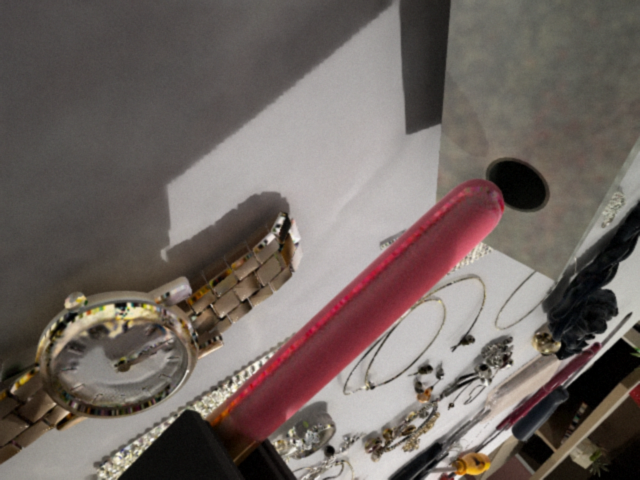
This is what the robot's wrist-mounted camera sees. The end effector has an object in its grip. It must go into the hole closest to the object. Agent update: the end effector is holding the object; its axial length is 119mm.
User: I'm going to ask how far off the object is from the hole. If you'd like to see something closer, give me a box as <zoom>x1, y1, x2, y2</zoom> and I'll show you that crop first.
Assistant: <zoom>330, 60, 640, 370</zoom>
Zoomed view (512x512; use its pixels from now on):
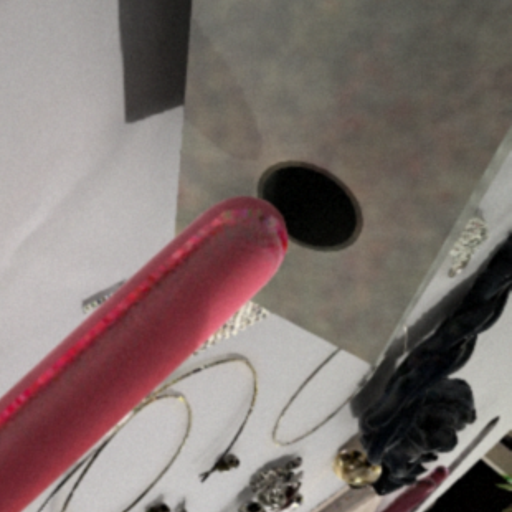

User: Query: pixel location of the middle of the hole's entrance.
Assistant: (307, 208)

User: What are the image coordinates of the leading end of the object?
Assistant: (273, 211)

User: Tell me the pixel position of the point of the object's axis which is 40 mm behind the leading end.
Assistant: (39, 426)

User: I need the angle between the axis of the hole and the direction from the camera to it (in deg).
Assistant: 52.5°

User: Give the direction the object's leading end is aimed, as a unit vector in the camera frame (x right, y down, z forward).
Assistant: [0.74, -0.67, 0.02]

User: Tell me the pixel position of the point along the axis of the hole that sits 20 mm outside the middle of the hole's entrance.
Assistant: (224, 320)

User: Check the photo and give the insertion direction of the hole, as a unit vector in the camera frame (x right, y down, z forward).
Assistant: [0.63, -0.71, 0.32]

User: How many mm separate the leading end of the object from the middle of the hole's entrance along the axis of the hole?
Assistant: 3.8 mm

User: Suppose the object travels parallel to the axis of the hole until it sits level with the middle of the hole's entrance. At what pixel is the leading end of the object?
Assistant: (289, 191)

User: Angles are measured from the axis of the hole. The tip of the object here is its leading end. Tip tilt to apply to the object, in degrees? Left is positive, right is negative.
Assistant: +10.1°

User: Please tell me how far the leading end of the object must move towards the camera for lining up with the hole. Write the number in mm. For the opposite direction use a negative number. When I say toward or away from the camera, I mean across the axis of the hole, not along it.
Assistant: -0.8

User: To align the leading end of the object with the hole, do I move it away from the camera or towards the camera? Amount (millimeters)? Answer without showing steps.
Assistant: away, 0.8 mm

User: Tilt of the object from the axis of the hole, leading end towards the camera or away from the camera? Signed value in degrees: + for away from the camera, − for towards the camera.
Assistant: -15.5
